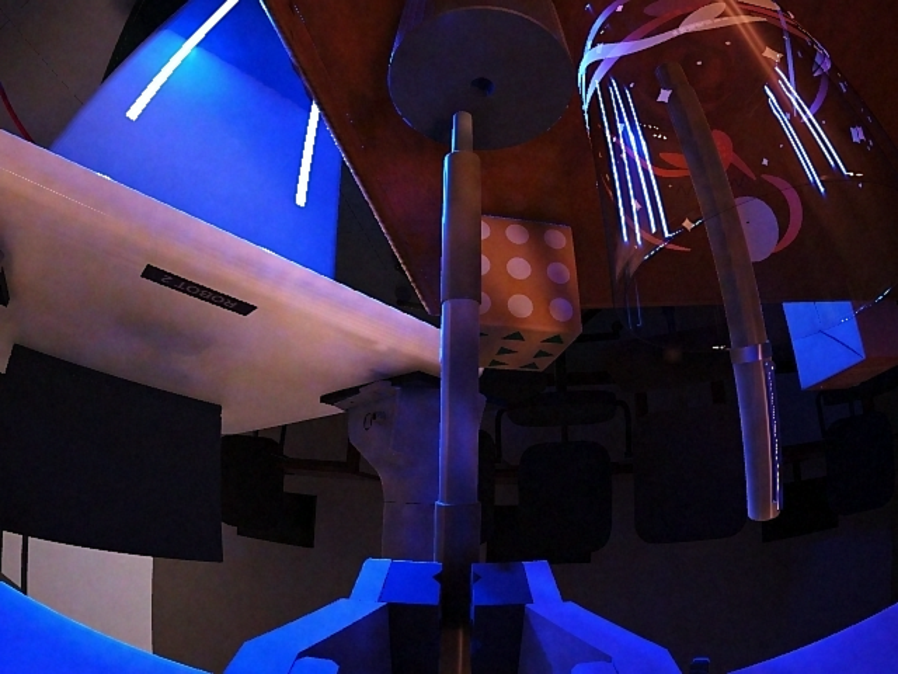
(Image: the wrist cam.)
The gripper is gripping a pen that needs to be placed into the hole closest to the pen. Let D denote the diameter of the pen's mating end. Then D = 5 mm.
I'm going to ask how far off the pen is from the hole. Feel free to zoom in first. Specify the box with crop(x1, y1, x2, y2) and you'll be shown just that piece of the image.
crop(340, 70, 530, 260)
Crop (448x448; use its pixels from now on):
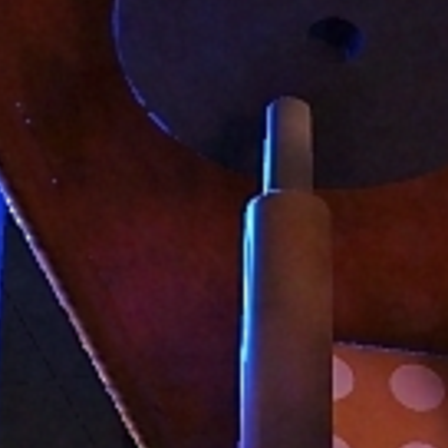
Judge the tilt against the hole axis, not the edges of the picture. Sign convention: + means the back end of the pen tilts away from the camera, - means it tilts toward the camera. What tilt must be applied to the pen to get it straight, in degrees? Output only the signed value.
-9
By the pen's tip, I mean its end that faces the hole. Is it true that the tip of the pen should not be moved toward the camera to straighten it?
Yes
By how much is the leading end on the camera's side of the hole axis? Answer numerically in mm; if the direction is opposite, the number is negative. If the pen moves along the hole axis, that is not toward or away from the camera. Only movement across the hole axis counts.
-4.3
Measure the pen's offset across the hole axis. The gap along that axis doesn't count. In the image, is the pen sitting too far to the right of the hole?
No
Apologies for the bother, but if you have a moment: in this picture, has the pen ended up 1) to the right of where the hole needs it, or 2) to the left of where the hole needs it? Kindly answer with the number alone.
2
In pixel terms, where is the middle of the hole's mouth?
(333, 41)
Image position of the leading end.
(289, 109)
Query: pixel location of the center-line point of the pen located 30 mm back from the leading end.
(287, 343)
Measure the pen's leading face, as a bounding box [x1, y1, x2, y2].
[267, 95, 310, 122]
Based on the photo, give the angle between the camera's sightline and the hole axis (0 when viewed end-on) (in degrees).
36 degrees
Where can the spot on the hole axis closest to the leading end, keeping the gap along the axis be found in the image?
(334, 80)
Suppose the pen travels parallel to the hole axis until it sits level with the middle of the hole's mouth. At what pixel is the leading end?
(289, 69)
